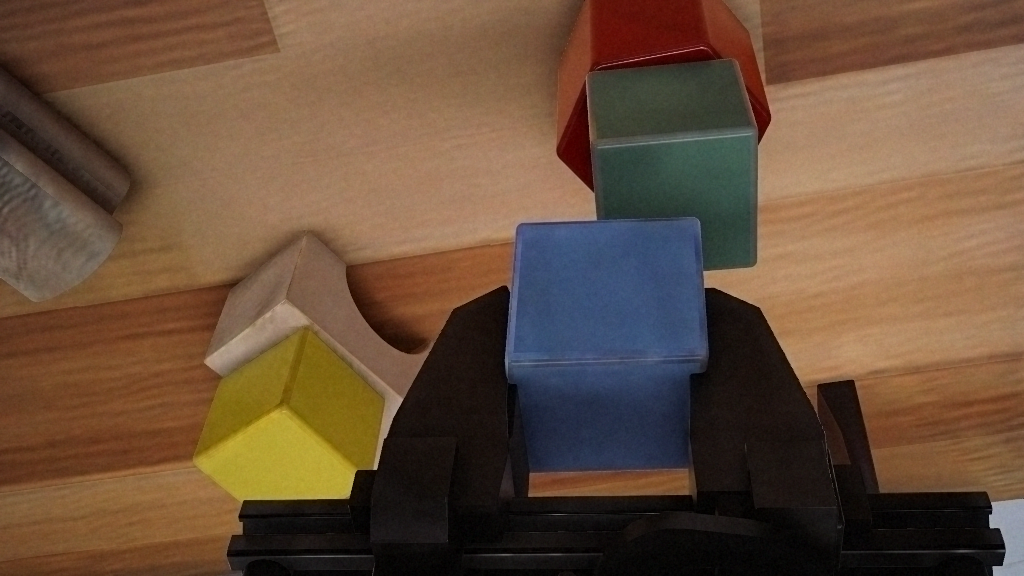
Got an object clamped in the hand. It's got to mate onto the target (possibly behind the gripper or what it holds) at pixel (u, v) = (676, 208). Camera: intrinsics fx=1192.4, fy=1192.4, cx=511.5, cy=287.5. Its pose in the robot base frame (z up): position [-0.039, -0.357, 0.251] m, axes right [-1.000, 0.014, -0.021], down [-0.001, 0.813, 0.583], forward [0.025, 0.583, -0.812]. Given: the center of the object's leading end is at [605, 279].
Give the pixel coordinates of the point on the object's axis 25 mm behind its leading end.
[615, 398]
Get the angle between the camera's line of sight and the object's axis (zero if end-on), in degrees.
47 deg
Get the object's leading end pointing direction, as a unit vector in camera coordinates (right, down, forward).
[0.00, -0.73, 0.68]
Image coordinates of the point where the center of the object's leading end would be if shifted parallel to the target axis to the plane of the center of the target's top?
[601, 216]
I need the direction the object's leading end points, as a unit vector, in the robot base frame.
[0.02, -0.20, -0.98]
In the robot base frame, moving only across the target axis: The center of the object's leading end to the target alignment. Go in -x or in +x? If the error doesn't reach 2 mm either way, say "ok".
-x
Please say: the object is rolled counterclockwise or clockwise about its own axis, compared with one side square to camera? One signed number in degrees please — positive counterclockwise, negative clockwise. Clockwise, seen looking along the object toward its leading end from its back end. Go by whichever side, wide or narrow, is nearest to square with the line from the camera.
-4
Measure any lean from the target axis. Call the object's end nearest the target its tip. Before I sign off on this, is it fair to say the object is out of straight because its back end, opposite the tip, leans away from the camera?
Yes
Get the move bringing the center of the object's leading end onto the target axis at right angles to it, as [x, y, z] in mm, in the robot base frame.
[-13.4, -1.6, 0.0]
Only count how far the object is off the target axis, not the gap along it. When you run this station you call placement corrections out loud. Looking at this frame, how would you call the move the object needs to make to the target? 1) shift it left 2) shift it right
2
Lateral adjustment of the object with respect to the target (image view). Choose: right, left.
Right
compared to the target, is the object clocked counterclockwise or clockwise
clockwise
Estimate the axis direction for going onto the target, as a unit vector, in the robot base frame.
[0.00, 0.00, -1.00]
